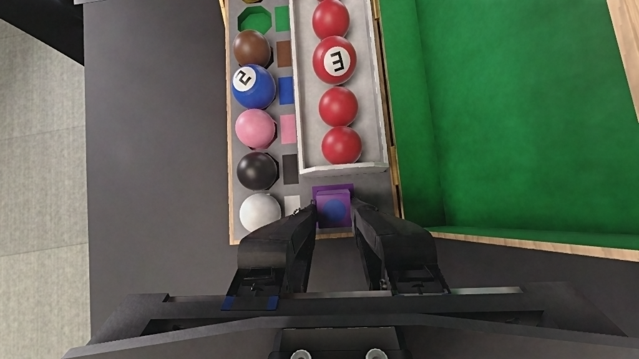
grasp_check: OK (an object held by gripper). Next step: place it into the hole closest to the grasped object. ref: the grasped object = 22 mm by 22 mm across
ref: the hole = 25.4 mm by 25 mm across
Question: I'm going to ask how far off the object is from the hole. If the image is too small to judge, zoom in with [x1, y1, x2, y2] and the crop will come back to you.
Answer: [280, 150, 380, 250]
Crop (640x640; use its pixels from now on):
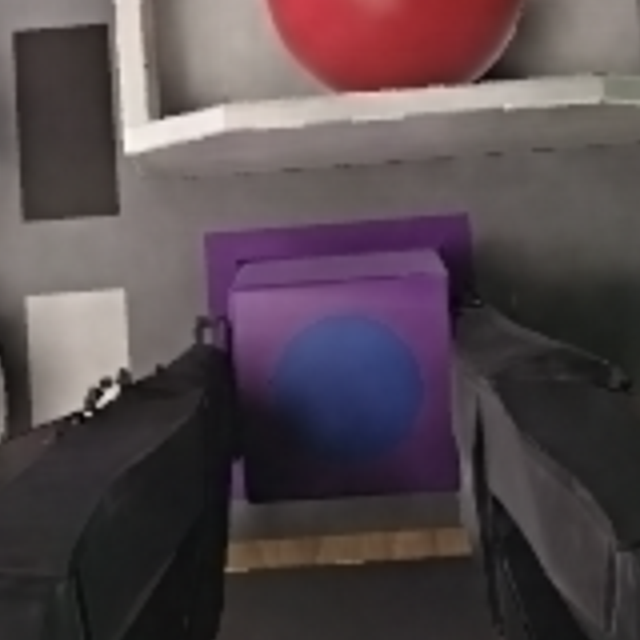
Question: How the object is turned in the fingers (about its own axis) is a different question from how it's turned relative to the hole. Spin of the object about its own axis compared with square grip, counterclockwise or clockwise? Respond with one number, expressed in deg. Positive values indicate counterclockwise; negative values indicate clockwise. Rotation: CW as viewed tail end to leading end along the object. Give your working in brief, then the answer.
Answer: Across its leading end, its midline runs from (249, 359) to (444, 345)
Square in the fingers, that would run from (249, 356) to (444, 347)
So it's rolled about 1° counterclockwise
Answer: +1
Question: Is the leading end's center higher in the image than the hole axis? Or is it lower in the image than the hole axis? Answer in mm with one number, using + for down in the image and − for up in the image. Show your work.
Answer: Leading end at (346, 352), hole at (345, 356)
Gap along the axis ≈ 9.9 mm
Pushed straight in, it lands at (346, 354)
Its miss has a component of 1.9 px up in the image
Scale that way ≈ 8.45 px/mm
Offset = 1.9 / 8.45 = 0.2 mm
Answer: -0.2
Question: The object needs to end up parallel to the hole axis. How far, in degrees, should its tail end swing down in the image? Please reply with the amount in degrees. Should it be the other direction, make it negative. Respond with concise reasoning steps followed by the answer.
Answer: Leading end at (346, 352)
20 mm back along its center line: (346, 386)
If it were straight, that would be at (346, 345)
The difference has a component of 40.2 px down in the image
At about 10.03 px/mm, that's 40.2 / 10.03 = 4.0 mm
Its tail end leans asin(4.0 / 20) = 12° that way, so its leading end points up in the image
Answer: -12
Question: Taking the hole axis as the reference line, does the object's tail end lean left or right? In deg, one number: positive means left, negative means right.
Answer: 0
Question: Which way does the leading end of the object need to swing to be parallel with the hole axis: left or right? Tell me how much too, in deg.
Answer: 0 degrees
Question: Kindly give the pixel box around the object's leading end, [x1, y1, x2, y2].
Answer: [241, 248, 451, 454]
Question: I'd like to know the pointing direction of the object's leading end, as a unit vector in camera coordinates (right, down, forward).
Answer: [0.06, -0.07, 1.00]
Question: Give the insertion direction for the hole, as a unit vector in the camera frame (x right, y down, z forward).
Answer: [0.06, 0.14, 0.99]
